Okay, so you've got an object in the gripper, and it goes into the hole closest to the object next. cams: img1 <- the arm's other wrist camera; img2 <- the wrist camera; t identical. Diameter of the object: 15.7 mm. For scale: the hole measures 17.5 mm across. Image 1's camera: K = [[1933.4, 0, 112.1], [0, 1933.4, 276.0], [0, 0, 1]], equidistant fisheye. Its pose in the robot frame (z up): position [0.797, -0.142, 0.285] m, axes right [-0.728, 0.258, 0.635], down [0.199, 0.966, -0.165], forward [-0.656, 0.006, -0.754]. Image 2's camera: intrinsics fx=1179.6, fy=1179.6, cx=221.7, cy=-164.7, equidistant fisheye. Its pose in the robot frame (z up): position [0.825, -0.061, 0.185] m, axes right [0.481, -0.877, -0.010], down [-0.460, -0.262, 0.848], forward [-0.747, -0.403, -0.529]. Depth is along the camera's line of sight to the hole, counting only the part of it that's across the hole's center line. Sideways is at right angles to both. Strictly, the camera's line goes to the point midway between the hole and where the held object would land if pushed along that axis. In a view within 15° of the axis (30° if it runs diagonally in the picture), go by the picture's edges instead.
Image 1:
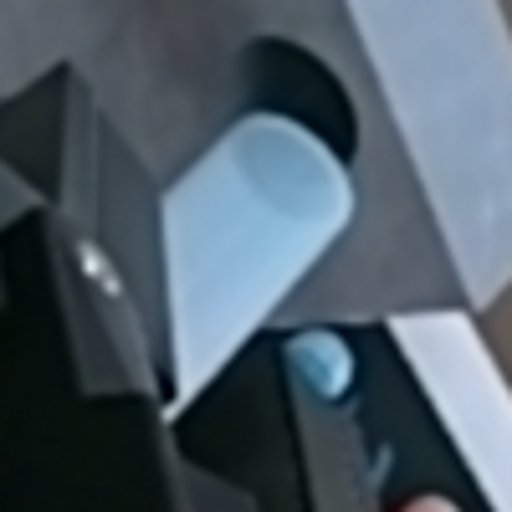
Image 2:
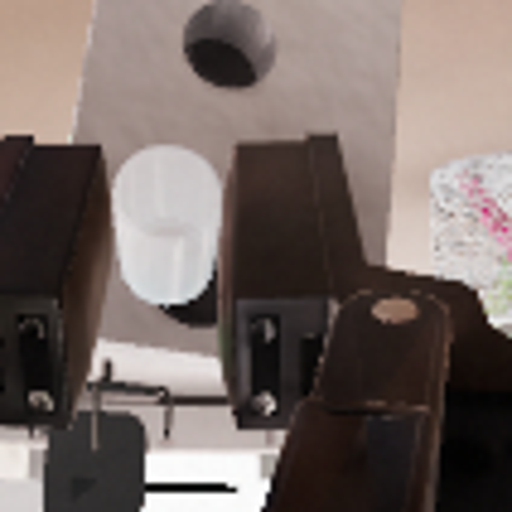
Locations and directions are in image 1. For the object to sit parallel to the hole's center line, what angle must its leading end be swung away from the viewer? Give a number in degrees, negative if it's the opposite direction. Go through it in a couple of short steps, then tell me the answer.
If it were straight, the object would be seen about 46° from end-on
It's seen about 54° from end-on
Its tail end leans 54 - 46 = 8° away from the viewer, so its leading end points toward the viewer
=> 8

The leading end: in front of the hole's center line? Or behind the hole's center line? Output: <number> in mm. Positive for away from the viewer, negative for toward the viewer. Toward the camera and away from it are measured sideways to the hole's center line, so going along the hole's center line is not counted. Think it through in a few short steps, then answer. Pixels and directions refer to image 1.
Image 1: leading end at (289, 174), hole at (287, 112)
Image 2: leading end at (167, 261), hole at (201, 277)
Let g be the gap along the axis, d the offset away from image 1's camera, and s the offset downward in image 1
s ≈ 5.2 mm
In image 1 it looks 4.0 mm out along the axis: 0.7 g + 0.71 d - 0.01 s = 4.0
In image 2 it looks -6.0 mm across the axis (right is positive): -0.83 d - 0.56 s = -6.0
Solving: g = 2.0 mm, d = 3.7 mm
=> 3.7

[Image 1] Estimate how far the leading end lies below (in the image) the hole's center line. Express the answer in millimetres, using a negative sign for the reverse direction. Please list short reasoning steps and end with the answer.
Leading end at (289, 174), hole at (287, 112)
Gap along the axis ≈ 2.0 mm
Pushed straight in, it lands at (299, 166)
Its miss has a component of 49.4 px toward the bottom of the picture
Scale that way ≈ 9.56 px/mm
Offset = 49.4 / 9.56 = 5.2 mm
=> 5.2

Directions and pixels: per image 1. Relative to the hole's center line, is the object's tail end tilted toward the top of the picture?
no

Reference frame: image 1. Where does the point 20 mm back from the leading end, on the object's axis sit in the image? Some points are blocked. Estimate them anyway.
(177, 294)

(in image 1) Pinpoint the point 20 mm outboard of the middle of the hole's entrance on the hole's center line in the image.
(174, 203)

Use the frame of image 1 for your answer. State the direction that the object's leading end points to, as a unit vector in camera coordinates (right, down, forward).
[0.61, -0.62, 0.50]

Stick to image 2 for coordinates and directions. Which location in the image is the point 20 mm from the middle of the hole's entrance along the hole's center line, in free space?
(221, 253)

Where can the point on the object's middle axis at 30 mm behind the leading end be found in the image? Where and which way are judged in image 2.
(167, 198)

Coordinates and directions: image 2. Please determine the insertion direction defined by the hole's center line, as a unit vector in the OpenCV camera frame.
[-0.17, 0.52, 0.84]

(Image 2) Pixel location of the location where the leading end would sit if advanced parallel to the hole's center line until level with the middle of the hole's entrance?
(165, 263)

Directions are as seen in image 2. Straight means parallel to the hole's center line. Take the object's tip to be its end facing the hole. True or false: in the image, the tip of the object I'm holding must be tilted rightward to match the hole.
False
